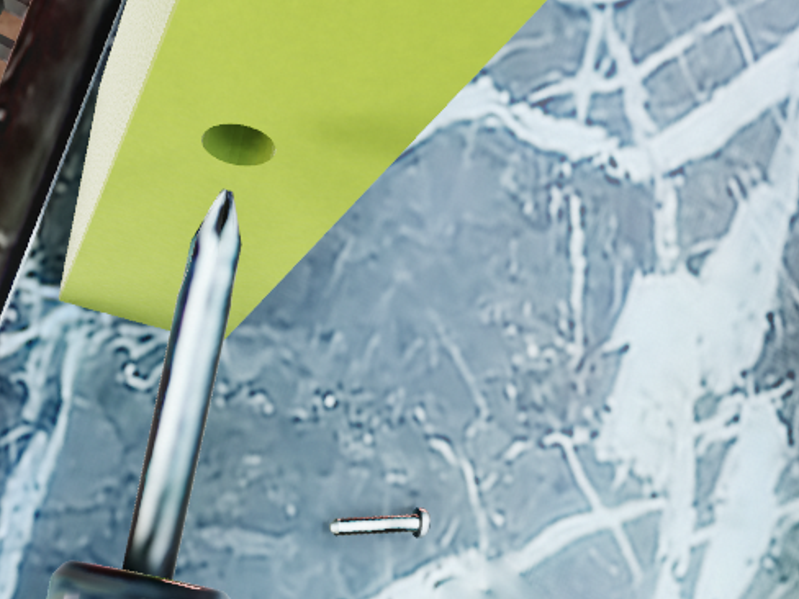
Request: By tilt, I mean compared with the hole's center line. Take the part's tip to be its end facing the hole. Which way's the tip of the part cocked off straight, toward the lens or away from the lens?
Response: Toward

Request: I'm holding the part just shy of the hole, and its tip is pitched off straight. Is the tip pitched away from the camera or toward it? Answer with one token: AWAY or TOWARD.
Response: TOWARD

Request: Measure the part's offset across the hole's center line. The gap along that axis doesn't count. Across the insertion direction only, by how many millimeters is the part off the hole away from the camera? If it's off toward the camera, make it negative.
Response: -4.2 mm

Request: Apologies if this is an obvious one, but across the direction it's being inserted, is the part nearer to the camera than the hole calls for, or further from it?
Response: nearer

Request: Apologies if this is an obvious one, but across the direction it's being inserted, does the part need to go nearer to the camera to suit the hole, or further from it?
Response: further
